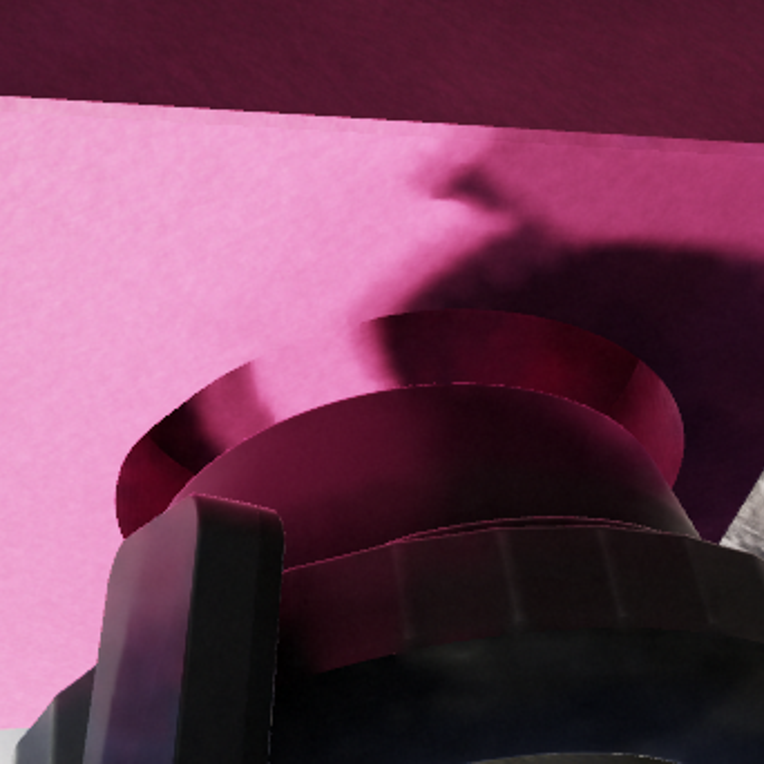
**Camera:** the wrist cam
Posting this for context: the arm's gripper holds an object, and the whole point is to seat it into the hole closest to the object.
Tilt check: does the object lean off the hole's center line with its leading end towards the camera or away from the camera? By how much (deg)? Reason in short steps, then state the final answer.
Leading end at (415, 549)
20 mm back along its center line: (438, 695)
If it were straight, that would be at (435, 699)
The difference has a component of 3.7 px towards the camera
At about 3.72 px/mm, that's 3.7 / 3.72 = 1.0 mm
Its back end leans asin(1.0 / 20) = 3° that way, so its leading end points away from the camera
Answer: away, 3 degrees

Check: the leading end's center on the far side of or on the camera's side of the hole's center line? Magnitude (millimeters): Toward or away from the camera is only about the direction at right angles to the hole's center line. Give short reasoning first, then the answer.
Leading end at (415, 549), hole at (410, 495)
Gap along the axis ≈ 10.1 mm
Pushed straight in, it lands at (406, 482)
Its miss has a component of 13.1 px towards the camera
Scale that way ≈ 4.21 px/mm
Offset = 13.1 / 4.21 = 3.1 mm
Answer: camera's side, 3.1 mm

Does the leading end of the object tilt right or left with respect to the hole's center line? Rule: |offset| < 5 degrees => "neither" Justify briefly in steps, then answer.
Leading end at (415, 549)
20 mm back along its center line: (438, 695)
If it were straight, that would be at (435, 699)
The difference has a component of 3.2 px right
At about 8.76 px/mm, that's 3.2 / 8.76 = 0.4 mm
Its back end leans asin(0.4 / 20) = 1° that way, so its leading end points left
Answer: neither

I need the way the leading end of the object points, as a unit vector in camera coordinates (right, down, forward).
[-0.20, -0.71, 0.67]

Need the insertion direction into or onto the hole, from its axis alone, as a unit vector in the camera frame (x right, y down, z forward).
[-0.18, -0.75, 0.64]

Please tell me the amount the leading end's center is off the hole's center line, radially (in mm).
3.1 mm
